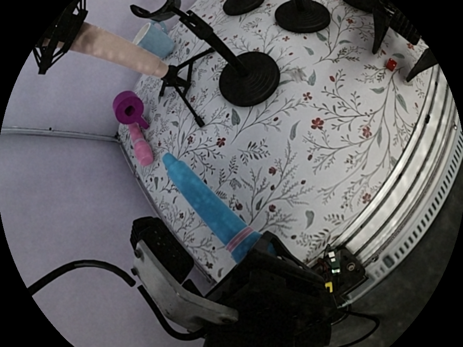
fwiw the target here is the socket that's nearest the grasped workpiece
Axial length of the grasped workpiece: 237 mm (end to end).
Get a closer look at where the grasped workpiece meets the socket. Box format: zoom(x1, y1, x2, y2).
zoom(90, 70, 210, 190)
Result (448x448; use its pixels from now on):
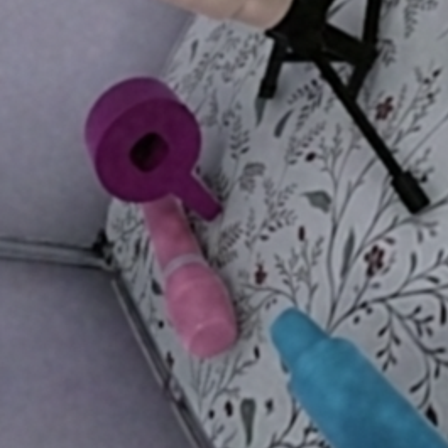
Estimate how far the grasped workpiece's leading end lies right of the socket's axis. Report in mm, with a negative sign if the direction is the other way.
8
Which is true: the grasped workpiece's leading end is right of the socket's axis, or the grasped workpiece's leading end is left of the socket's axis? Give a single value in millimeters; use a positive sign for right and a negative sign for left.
8
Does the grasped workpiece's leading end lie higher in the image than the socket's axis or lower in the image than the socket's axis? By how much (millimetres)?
4 mm higher
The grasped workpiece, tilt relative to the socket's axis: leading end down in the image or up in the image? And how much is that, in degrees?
7 degrees down
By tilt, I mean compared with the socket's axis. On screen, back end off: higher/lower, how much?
Higher, 7°
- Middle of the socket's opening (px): (149, 152)
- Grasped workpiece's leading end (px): (286, 323)
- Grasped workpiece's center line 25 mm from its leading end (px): (312, 355)
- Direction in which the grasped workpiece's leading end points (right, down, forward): [-0.67, -0.58, 0.46]
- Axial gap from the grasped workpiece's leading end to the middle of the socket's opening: 202 mm
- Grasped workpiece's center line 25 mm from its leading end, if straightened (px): (314, 359)
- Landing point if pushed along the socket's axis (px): (157, 140)
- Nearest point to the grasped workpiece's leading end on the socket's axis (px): (274, 340)
